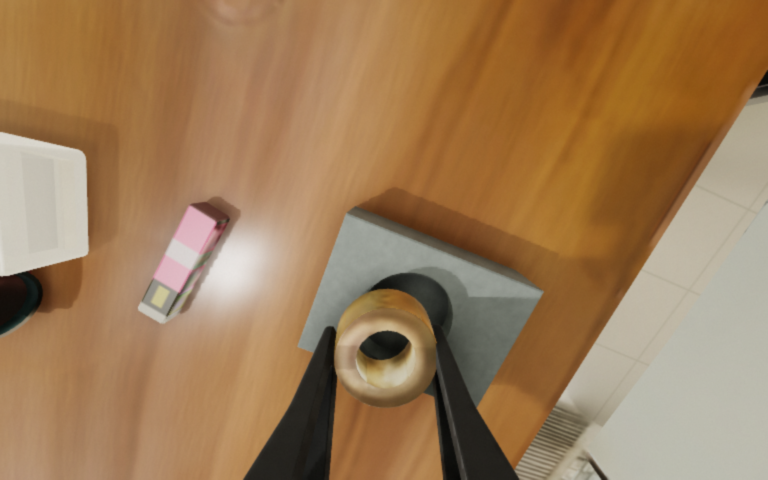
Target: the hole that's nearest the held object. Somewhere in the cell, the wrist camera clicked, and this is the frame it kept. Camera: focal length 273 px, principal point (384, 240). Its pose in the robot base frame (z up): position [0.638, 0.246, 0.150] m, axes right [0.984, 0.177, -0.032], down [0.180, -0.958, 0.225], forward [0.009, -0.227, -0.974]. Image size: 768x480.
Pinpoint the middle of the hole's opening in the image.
(403, 320)
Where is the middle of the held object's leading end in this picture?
(382, 335)
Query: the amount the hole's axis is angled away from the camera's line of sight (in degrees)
29°
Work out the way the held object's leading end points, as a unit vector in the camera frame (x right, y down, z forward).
[0.02, -0.23, 0.97]
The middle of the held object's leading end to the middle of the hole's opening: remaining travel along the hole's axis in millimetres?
7 mm
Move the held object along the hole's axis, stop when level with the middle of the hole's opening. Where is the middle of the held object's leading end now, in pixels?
(383, 326)
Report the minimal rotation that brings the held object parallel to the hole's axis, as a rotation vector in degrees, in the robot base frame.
[0, -1, 0]
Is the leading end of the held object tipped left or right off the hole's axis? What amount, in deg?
Left, 1°
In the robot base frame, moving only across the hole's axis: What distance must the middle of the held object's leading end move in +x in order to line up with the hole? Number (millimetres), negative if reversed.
9
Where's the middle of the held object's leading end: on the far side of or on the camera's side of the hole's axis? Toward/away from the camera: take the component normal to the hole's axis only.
Far side
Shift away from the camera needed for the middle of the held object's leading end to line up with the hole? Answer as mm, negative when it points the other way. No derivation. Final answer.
-3
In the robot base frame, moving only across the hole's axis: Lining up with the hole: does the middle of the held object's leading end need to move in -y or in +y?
+y
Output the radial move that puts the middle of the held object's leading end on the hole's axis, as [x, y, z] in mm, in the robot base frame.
[9.2, 5.3, 0.0]
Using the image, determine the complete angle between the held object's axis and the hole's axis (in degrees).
1°
